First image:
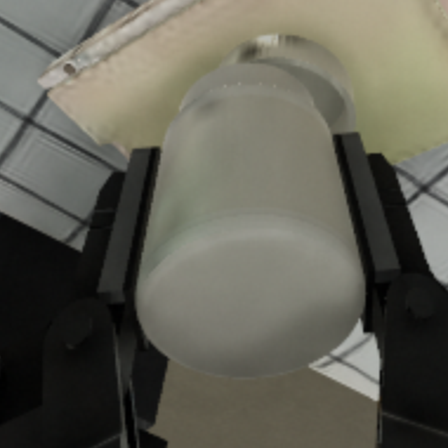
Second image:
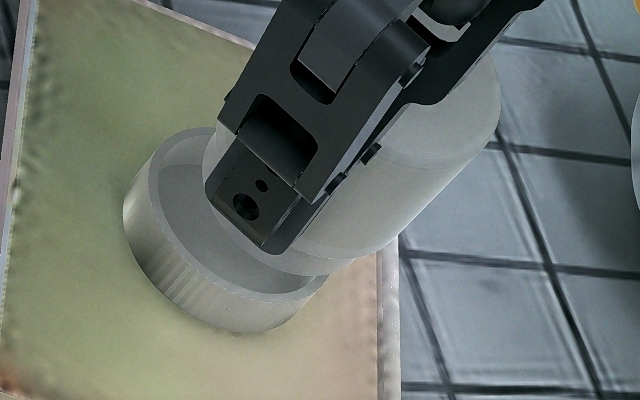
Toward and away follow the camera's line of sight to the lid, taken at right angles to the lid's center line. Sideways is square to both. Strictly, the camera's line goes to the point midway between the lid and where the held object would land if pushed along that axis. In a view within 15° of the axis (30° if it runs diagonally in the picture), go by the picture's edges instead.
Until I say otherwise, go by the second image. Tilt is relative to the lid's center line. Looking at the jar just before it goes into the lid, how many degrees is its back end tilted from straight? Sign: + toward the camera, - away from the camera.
+8°
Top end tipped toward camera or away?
toward
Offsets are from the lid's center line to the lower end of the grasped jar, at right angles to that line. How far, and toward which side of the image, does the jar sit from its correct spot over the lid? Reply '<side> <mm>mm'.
right 4.5mm
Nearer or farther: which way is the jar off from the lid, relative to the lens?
Farther
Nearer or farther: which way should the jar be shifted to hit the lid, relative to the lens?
Nearer
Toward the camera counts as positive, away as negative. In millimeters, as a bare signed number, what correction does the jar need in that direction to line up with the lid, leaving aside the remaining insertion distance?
9.4
